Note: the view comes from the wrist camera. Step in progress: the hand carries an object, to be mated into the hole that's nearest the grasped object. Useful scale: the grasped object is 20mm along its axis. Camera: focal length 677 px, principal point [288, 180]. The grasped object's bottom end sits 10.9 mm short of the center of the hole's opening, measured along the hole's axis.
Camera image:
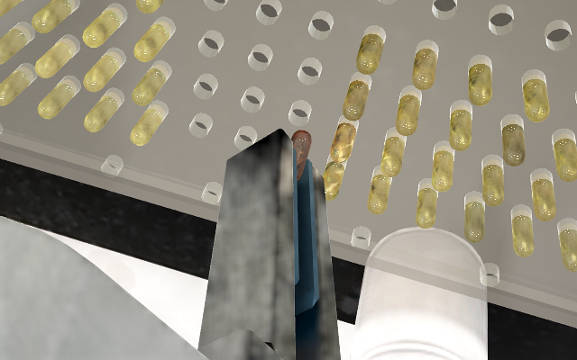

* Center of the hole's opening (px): [298, 117]
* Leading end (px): [303, 133]
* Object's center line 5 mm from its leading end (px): [300, 144]
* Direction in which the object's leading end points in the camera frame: [0.22, -0.72, 0.66]
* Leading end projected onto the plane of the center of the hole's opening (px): [310, 113]
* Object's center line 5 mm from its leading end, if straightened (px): [300, 142]
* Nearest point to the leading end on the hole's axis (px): [290, 137]
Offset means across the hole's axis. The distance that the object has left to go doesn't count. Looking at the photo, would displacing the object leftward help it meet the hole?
Yes
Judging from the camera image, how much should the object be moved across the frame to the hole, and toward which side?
3 mm toward the left
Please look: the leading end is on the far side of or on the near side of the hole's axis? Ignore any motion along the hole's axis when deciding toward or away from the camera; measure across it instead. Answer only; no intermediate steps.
Near side
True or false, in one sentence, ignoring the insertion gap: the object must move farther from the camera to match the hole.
True, it must move farther from the camera.
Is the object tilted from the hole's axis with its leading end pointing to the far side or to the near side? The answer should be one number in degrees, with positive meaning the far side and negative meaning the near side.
-9
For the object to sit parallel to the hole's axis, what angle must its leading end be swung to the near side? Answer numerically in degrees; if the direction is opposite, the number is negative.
-9
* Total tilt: 9 degrees
